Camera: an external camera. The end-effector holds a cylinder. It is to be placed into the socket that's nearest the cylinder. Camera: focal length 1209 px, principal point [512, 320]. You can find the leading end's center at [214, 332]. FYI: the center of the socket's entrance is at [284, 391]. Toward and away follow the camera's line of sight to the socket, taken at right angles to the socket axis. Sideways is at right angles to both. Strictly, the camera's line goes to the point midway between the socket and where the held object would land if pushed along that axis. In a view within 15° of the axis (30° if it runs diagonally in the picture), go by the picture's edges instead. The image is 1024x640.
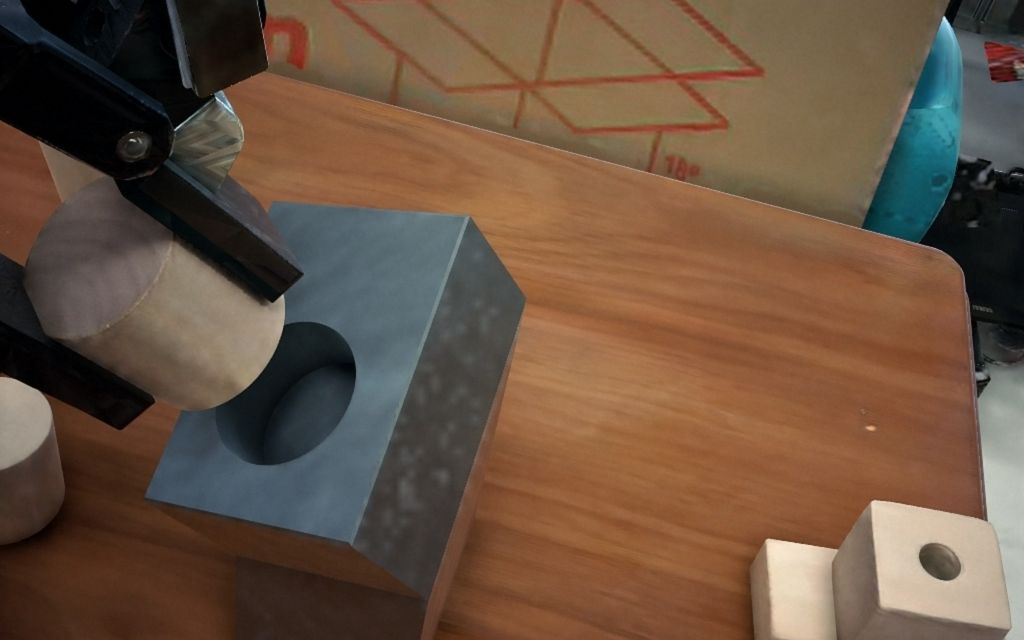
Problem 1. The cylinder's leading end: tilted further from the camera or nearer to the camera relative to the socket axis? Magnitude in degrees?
0°
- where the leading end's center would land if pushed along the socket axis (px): [283, 391]
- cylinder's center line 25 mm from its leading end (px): [116, 269]
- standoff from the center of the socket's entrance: 24 mm
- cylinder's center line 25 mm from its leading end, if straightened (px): [127, 258]
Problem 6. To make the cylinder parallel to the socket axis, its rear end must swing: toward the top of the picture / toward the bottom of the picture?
up
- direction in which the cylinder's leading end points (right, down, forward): [0.40, 0.40, 0.82]
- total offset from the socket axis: 0 mm
